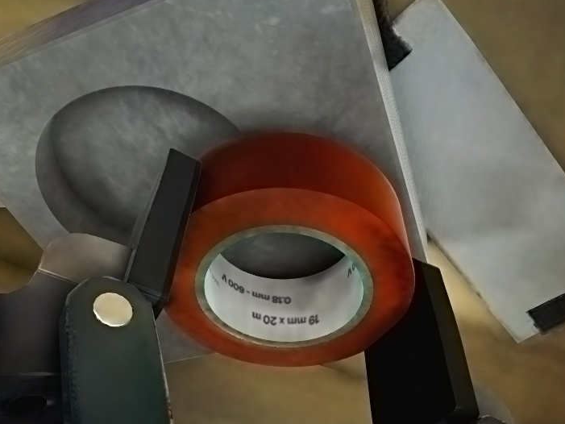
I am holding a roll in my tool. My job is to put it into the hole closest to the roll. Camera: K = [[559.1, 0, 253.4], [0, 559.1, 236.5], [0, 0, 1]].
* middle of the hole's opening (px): [154, 192]
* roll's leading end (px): [282, 230]
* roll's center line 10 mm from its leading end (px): [281, 261]
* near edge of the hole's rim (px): [161, 87]
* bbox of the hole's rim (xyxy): [35, 85, 271, 271]
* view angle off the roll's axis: 42°
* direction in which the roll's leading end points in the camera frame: [0.05, -0.67, 0.74]
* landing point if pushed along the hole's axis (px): [283, 215]
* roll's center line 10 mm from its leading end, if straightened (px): [281, 262]

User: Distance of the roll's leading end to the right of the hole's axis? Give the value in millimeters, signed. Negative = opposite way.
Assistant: 30
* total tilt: 1°
